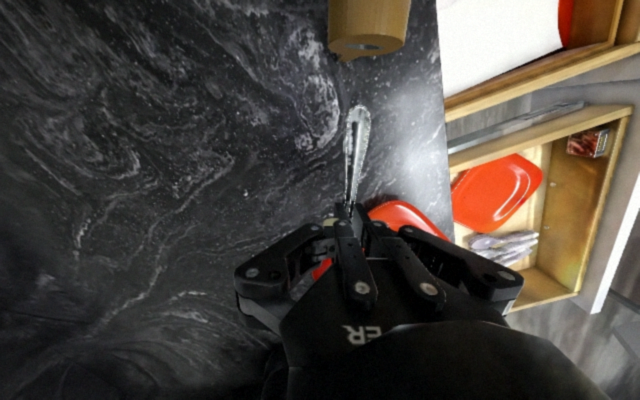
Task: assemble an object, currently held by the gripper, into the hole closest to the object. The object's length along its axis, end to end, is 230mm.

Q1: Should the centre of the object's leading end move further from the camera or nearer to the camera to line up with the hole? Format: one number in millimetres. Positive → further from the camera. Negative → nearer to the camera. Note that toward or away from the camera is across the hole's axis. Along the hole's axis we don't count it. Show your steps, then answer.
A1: Leading end at [360, 104], hole at [364, 47]
Gap along the axis ≈ 32.5 mm
Pushed straight in, it lands at [365, 48]
Its miss has a component of 1.1 px further from the camera
Scale that way ≈ 0.46 px/mm
Offset = 1.1 / 0.46 = 2.4 mm
Answer: -2.4

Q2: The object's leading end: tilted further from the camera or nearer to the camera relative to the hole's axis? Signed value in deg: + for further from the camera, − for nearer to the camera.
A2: +4

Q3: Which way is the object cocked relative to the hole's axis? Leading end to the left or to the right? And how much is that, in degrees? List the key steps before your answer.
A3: Leading end at [360, 104]
50 mm back along its center line: [352, 173]
If it were straight, that would be at [353, 172]
The difference has a component of 1.0 px to the left
At about 1.25 px/mm, that's 1.0 / 1.25 = 0.8 mm
Its tail end leans asin(0.8 / 50) = 1° that way, so its leading end points to the right
Answer: right, 1 degree
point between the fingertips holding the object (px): [346, 213]
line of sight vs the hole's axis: 77 degrees
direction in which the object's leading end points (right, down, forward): [0.04, -0.93, -0.36]
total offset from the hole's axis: 2.5 mm
